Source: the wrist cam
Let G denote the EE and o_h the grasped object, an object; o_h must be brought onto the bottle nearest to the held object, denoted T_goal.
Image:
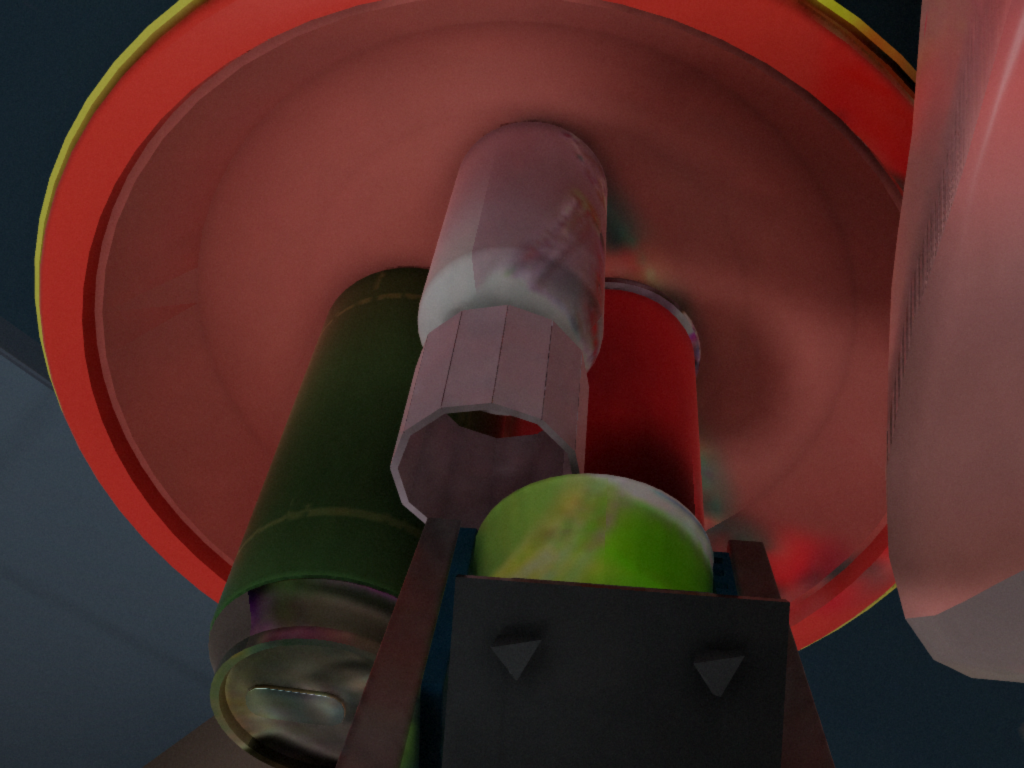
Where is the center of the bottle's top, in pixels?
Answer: [486, 478]

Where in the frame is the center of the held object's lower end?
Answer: [592, 557]

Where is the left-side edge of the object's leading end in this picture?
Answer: [473, 545]

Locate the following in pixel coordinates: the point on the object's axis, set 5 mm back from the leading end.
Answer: [591, 579]

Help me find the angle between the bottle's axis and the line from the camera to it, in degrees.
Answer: 43

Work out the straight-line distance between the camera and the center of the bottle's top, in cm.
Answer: 21.0 cm

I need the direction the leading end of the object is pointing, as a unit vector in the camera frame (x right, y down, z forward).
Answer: [0.09, -0.63, 0.77]

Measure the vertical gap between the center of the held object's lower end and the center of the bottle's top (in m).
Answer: 0.0145

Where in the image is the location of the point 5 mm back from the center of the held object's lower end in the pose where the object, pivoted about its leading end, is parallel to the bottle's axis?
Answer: [591, 579]

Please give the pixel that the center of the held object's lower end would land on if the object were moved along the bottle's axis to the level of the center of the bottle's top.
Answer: [595, 499]

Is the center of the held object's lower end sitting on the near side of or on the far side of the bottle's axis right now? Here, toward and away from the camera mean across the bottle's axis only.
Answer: far side

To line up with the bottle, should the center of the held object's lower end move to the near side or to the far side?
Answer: near side

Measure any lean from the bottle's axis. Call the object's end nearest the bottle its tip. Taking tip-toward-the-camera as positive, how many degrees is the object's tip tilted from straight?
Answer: 2 degrees

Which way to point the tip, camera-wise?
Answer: Away from the camera.
